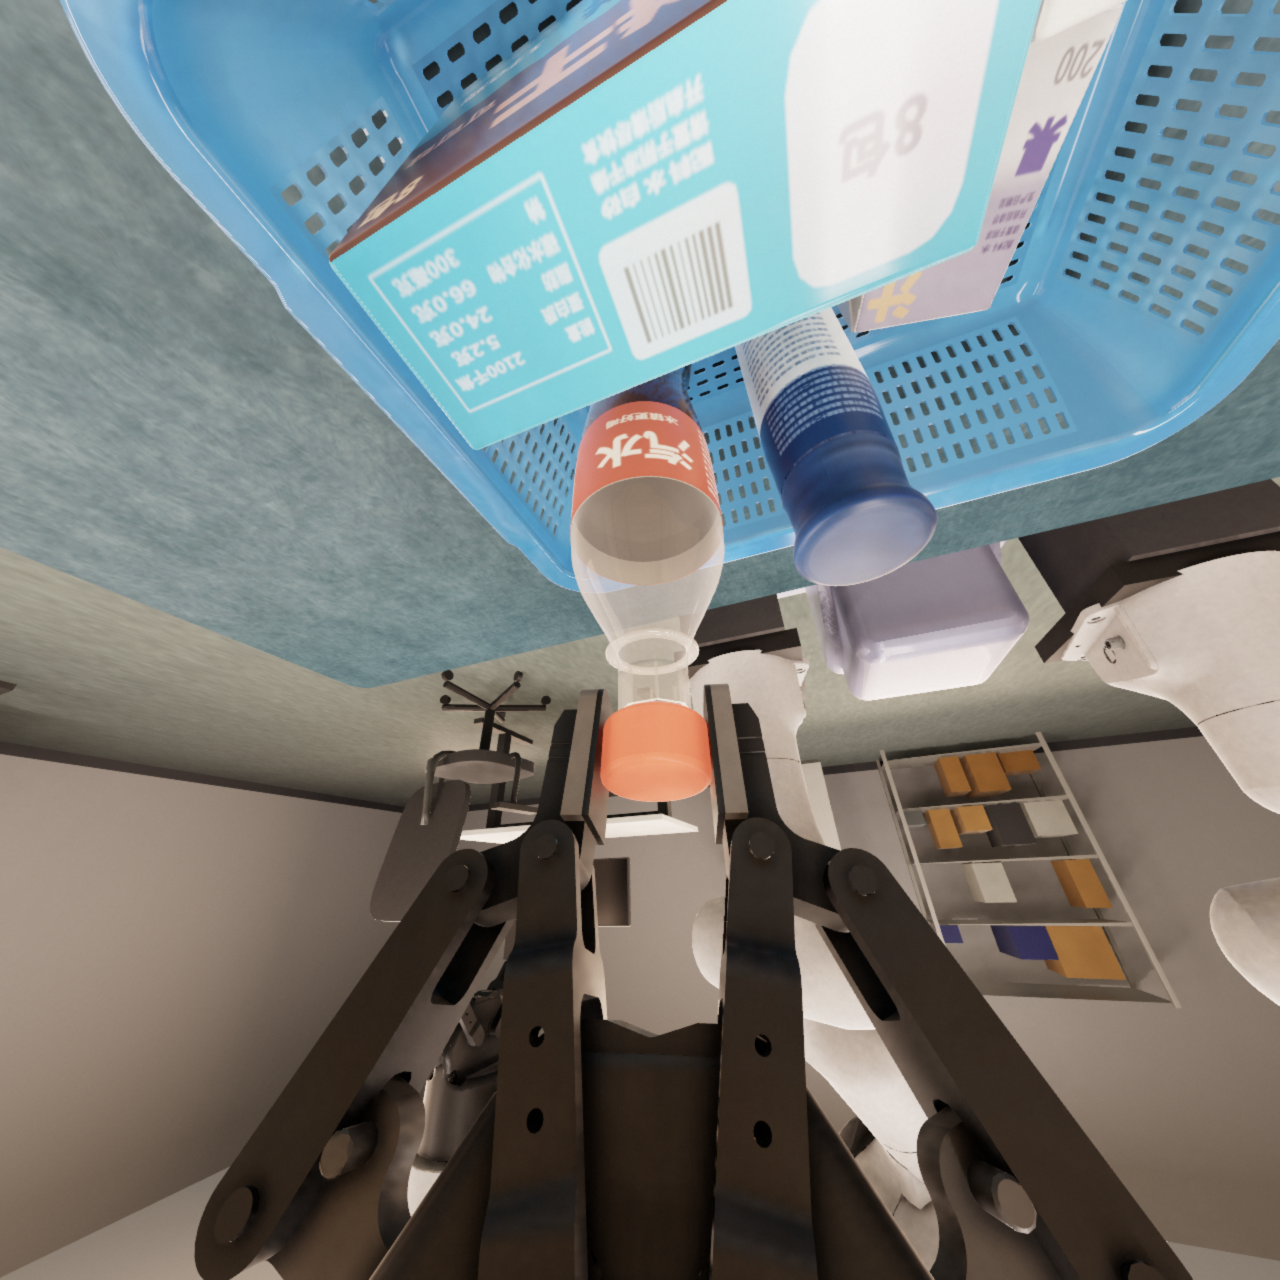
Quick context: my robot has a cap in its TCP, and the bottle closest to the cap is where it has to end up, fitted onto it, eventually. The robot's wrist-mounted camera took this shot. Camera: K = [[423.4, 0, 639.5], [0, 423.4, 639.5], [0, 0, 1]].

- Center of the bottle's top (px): [655, 712]
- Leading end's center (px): [655, 726]
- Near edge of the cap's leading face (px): [654, 698]
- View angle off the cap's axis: 61°
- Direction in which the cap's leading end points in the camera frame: [0.00, -0.76, 0.65]
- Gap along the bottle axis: 9.9 mm
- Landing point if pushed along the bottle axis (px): [653, 694]
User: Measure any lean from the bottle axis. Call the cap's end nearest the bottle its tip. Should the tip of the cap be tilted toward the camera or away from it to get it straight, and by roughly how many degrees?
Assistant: Toward the camera, 11°
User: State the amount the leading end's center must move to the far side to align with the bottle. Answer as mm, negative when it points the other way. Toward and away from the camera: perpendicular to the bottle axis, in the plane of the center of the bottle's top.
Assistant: 15.0
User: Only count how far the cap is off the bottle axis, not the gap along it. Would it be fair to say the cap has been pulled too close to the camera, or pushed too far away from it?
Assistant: pulled
